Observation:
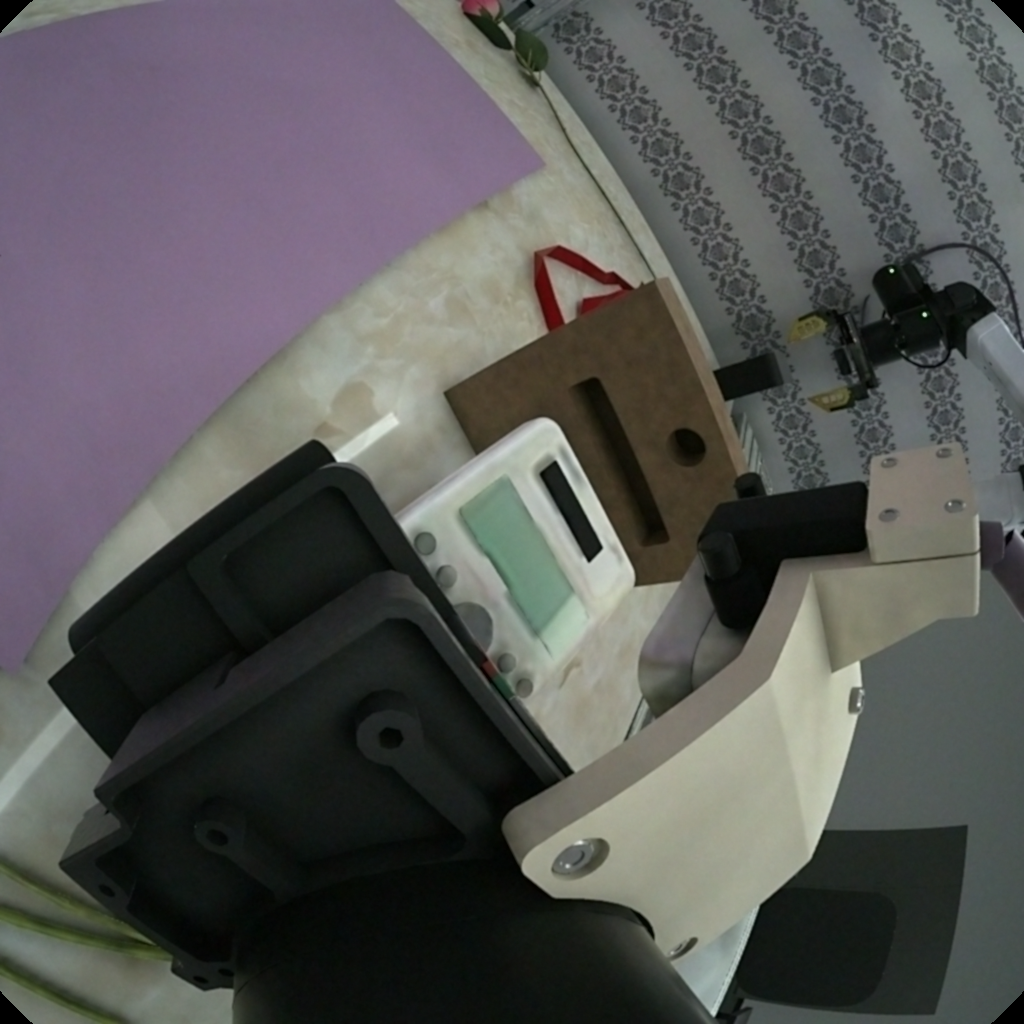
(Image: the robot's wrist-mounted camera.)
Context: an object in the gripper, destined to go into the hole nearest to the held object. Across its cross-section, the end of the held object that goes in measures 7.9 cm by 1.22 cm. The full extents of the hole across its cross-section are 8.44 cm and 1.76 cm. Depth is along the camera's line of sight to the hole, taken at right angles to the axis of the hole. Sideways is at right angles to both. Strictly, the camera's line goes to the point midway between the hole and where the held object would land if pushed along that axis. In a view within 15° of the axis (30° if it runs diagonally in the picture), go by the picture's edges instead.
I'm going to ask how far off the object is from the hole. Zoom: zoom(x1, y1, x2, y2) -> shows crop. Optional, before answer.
zoom(360, 270, 790, 700)
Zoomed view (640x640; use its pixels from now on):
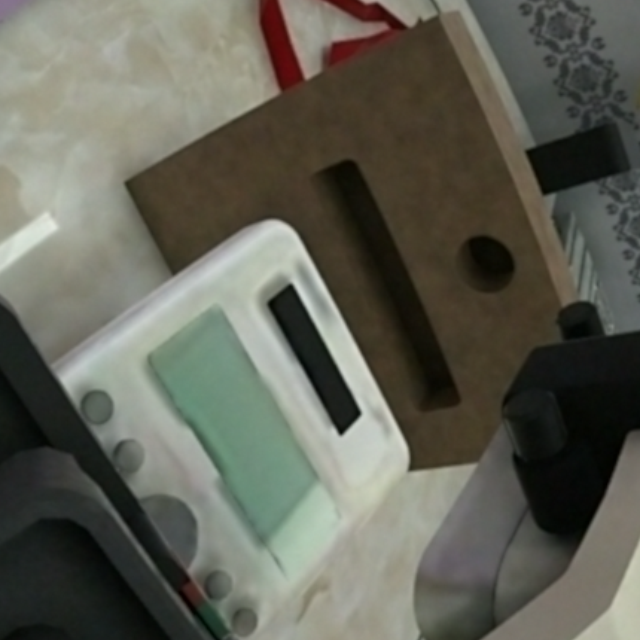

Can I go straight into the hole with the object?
Not yet. Swing the object's tail end 3 deg right and 14 deg closer to the camera, pivoting on its leading end. Move the object 2.1 mm farther from the camera. Then guide it straight in.

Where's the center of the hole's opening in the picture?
(389, 292)

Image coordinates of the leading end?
(343, 345)

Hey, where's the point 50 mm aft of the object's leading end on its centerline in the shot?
(213, 466)

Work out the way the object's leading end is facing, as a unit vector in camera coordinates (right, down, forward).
[0.67, -0.55, 0.50]

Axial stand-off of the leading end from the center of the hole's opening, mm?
37.2 mm

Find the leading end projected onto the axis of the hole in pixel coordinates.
(338, 349)

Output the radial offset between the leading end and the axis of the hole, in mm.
2.2 mm

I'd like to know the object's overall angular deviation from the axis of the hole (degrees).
14 deg
